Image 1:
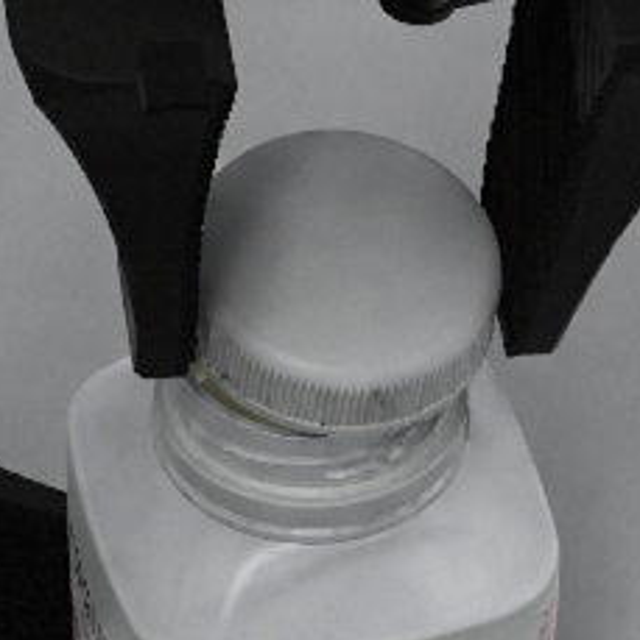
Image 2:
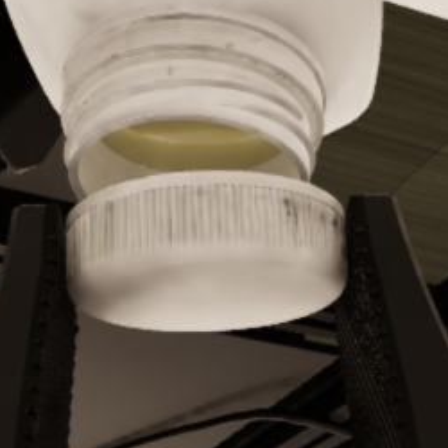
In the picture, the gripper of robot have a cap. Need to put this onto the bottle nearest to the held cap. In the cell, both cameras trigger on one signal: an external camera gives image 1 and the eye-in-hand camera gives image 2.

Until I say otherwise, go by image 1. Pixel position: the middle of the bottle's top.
(312, 334)
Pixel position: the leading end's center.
(334, 303)
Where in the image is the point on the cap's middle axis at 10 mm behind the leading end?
(343, 257)
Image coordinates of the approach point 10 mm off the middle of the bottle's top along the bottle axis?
(312, 278)
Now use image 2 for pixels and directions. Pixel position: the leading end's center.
(205, 223)
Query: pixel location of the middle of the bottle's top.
(189, 185)
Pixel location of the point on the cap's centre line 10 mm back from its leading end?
(208, 290)
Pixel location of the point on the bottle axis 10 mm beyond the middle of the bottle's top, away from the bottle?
(185, 245)
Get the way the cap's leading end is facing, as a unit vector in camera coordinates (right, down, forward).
[-0.04, -0.94, 0.33]
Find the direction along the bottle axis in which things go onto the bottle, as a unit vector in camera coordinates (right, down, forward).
[0.03, -0.87, 0.49]
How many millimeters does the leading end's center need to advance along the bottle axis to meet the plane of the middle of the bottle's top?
6 mm
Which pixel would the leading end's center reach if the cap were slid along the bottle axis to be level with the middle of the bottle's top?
(207, 188)
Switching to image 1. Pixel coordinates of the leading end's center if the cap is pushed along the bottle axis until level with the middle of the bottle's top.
(334, 336)
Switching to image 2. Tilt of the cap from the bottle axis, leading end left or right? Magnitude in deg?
5 degrees left
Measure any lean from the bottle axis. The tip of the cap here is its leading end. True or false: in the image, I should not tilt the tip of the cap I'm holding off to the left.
True
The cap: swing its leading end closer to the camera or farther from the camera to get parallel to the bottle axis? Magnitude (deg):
10 degrees farther
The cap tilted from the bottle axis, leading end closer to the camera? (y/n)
yes
